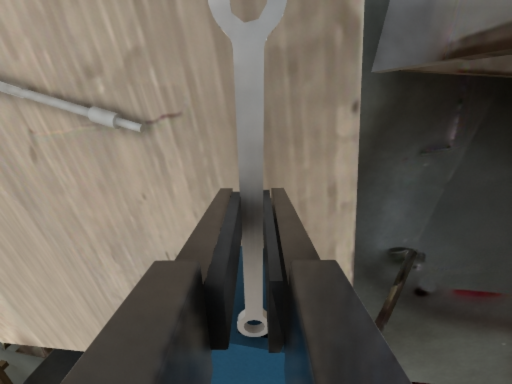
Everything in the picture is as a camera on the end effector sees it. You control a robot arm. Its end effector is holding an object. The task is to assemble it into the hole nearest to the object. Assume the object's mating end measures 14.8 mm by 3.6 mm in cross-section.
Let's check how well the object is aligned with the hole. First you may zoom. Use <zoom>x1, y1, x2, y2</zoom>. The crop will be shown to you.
<zoom>160, 230, 310, 380</zoom>
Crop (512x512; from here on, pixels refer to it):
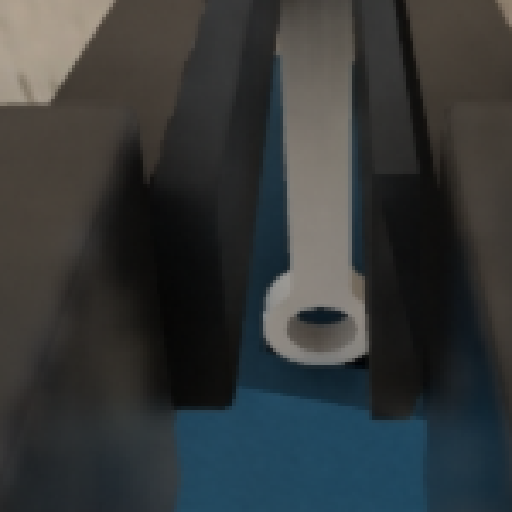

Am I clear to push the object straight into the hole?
Not yet. Twist the object 9° clockwise, as seen from its tail end. Shift the object 0.7 mm to the left and 2.8 mm further from the camera. Then slide it straight in.

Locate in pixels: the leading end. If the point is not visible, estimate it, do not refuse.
(322, 351)

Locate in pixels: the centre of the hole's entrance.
(317, 344)

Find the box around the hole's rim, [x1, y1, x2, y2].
[259, 320, 375, 370]

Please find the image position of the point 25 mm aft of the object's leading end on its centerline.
(318, 221)

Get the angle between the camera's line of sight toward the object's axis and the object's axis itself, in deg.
32

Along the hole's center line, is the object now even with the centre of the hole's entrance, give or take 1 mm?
no

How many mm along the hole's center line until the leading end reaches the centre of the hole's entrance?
2.8 mm

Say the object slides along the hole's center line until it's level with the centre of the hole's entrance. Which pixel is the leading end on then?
(322, 365)

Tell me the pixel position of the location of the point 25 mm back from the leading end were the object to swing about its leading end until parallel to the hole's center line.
(322, 220)

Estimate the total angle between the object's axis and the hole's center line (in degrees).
1
